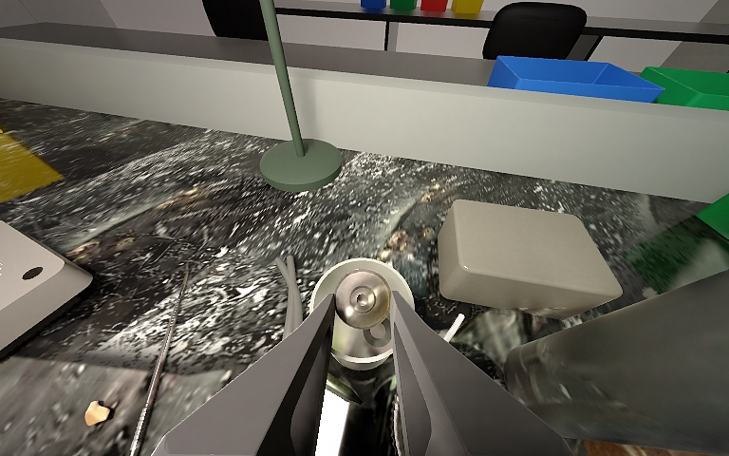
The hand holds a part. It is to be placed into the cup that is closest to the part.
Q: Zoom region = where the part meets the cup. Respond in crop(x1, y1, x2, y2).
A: crop(250, 190, 470, 410)
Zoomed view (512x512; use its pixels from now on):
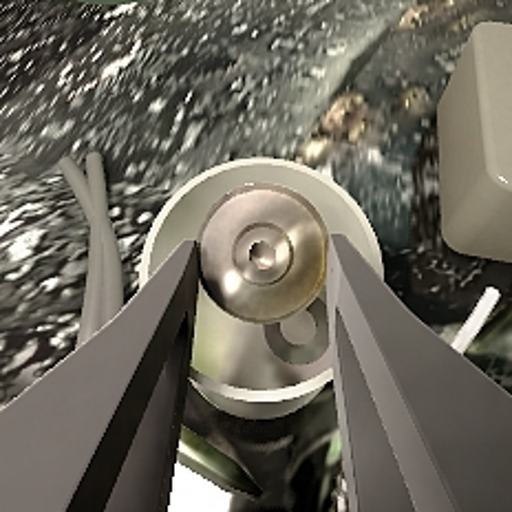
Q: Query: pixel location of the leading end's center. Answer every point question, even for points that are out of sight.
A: [262, 248]
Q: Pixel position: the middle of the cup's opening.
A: [262, 261]
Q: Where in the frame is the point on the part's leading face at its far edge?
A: [265, 181]
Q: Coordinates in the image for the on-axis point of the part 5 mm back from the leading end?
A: [262, 253]
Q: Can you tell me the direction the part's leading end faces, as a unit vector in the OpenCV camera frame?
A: [0.00, 0.12, 0.99]
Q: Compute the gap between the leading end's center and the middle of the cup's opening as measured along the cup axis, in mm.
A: 9
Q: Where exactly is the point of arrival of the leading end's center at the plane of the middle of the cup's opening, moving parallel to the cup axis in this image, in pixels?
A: [262, 262]
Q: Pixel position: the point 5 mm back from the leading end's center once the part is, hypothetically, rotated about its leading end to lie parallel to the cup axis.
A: [263, 240]
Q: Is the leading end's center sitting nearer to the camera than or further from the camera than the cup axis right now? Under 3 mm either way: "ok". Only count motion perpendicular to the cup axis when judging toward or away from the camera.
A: ok
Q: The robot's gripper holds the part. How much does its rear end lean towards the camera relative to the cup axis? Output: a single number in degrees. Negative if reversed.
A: +33
